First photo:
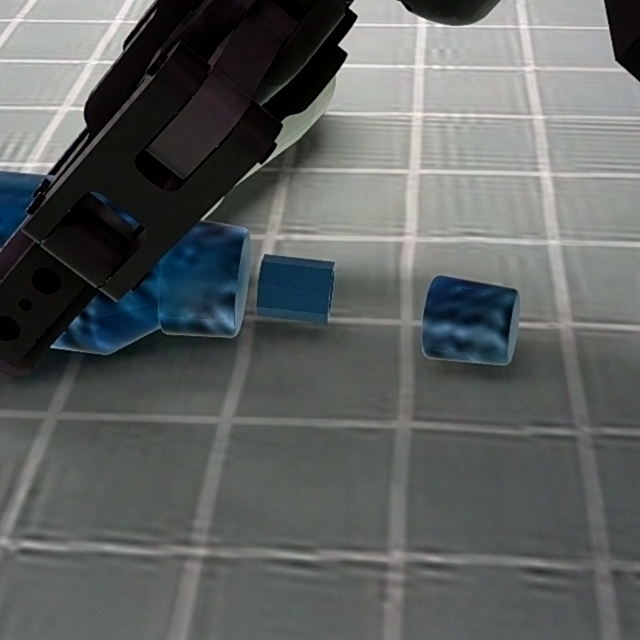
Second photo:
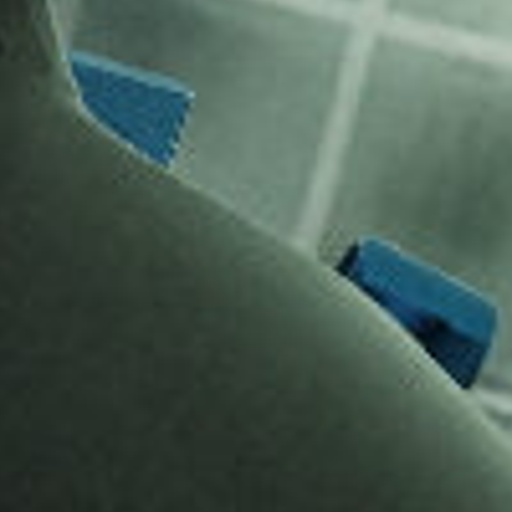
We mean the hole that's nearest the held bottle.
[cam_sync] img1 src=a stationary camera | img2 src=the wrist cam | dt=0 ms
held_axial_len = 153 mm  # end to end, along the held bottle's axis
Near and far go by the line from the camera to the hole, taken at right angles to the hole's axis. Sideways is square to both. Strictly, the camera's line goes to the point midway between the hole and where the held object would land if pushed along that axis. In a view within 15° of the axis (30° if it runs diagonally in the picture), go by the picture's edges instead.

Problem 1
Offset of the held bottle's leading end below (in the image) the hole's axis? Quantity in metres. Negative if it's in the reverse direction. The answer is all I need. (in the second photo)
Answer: -0.0086
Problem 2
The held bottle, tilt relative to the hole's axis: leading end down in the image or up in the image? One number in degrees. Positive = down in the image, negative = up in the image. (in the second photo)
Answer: -10
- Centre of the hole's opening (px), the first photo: x=429, y=316
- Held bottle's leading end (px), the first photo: x=331, y=292
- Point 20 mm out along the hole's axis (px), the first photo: x=344, y=304
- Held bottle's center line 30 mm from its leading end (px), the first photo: x=205, y=278
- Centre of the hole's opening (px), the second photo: x=325, y=301
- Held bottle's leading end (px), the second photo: x=175, y=143
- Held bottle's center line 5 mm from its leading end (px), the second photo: x=135, y=131
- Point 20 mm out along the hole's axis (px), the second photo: x=179, y=227
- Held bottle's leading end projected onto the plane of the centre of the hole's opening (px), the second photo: x=363, y=238
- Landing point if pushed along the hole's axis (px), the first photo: x=437, y=306
